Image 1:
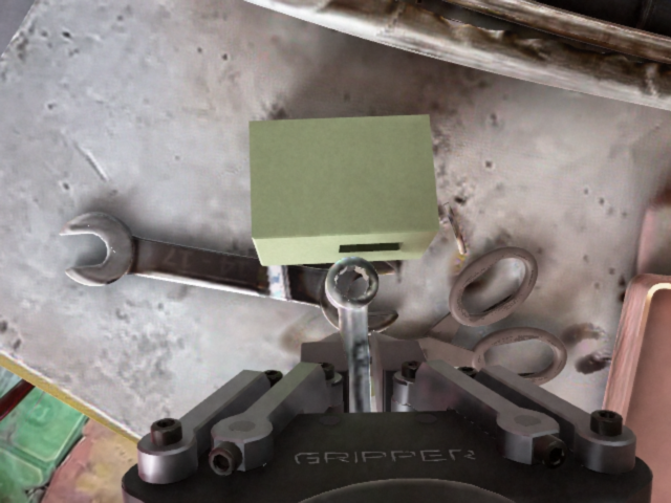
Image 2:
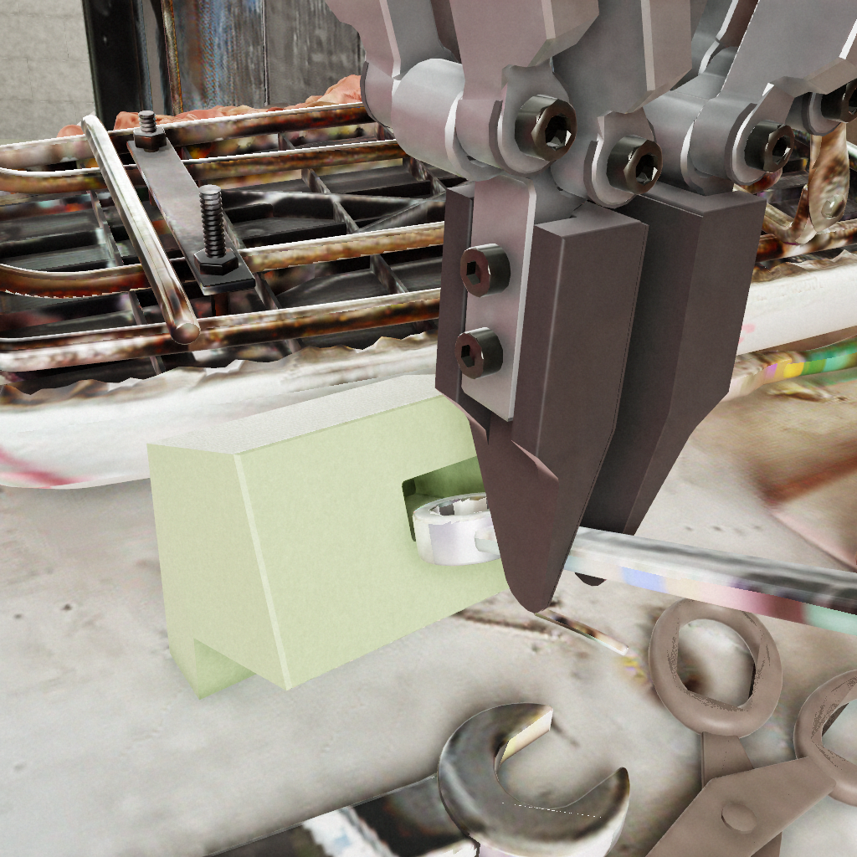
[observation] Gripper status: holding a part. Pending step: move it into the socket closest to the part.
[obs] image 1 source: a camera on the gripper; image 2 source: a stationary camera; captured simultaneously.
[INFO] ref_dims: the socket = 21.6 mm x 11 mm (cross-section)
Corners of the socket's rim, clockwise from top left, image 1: (339, 245), (403, 242), (399, 250), (338, 252)
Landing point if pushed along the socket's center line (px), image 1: (350, 250)
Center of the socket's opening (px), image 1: (370, 247)
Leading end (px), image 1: (350, 258)

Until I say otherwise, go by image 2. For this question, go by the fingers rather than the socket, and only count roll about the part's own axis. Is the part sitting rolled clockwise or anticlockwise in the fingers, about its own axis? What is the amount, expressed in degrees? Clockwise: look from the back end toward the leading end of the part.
Clockwise, 3°

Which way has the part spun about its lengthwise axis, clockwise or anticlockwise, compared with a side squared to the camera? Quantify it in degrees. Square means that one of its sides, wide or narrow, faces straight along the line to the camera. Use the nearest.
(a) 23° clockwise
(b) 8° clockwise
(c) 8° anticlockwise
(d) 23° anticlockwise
d
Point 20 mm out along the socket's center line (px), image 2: (530, 505)

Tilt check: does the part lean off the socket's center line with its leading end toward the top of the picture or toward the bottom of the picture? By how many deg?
0°
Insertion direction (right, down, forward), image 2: [-0.58, -0.03, 0.81]
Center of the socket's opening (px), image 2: (455, 494)

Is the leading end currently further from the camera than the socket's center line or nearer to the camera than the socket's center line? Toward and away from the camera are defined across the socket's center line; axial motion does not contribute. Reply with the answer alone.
Nearer

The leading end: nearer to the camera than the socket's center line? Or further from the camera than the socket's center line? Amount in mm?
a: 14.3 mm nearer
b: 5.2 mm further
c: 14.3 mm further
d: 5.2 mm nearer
d

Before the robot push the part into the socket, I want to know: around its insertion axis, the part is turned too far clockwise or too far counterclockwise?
Too far clockwise

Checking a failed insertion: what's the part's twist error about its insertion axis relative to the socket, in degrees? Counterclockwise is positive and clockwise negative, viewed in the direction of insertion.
-3°
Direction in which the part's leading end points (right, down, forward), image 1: [-0.05, -0.97, 0.24]
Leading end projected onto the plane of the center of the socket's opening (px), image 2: (427, 519)
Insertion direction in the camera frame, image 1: [-0.05, -0.97, 0.24]
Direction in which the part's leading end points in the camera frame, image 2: [-0.58, -0.03, 0.81]
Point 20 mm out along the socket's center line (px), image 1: (374, 305)
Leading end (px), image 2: (437, 521)
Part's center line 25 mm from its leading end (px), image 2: (535, 539)
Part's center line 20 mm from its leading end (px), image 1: (354, 316)
